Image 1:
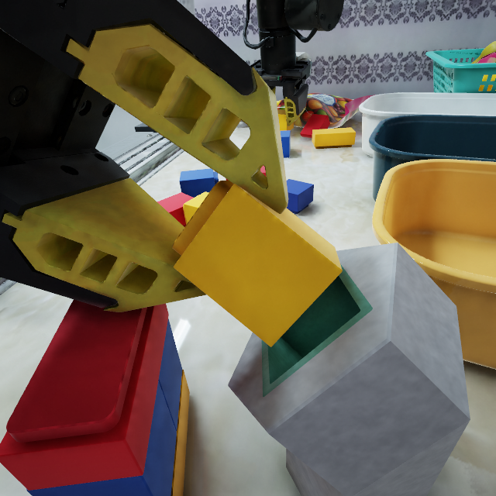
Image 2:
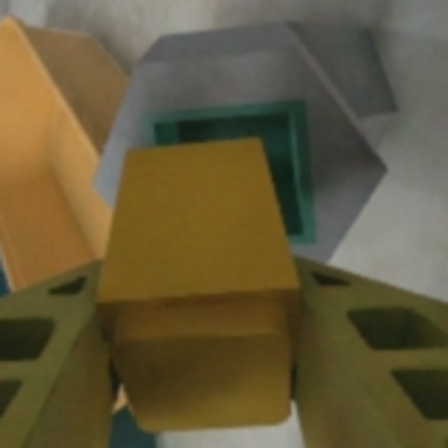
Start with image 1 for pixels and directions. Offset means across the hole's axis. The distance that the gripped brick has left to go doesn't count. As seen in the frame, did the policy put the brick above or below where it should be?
Above
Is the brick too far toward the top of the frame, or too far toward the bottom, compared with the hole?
Too far toward the top
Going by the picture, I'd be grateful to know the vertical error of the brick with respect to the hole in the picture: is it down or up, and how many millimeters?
Up, 7 mm
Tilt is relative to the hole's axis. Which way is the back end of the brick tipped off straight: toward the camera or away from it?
The back end is tipped away from the camera.
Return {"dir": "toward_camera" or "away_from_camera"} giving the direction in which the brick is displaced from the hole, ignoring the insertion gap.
{"dir": "toward_camera"}
